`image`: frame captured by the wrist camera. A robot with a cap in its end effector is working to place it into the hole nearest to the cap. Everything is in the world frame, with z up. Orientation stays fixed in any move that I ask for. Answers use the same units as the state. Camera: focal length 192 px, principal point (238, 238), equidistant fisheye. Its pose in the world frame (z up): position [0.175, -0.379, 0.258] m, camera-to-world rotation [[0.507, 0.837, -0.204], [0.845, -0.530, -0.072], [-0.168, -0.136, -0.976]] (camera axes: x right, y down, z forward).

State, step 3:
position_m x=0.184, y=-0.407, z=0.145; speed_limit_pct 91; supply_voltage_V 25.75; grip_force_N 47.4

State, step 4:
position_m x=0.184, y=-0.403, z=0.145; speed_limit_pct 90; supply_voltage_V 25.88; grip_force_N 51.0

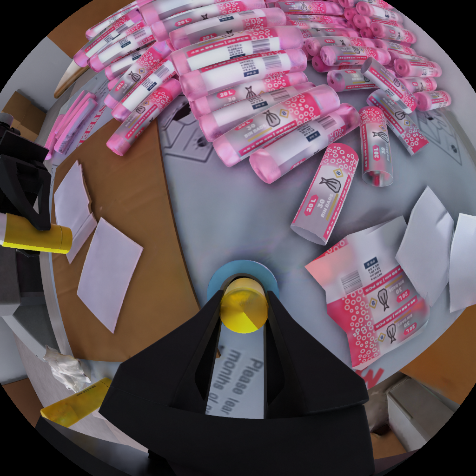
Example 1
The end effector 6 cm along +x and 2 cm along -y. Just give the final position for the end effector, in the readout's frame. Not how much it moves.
x=0.244, y=-0.423, z=0.145
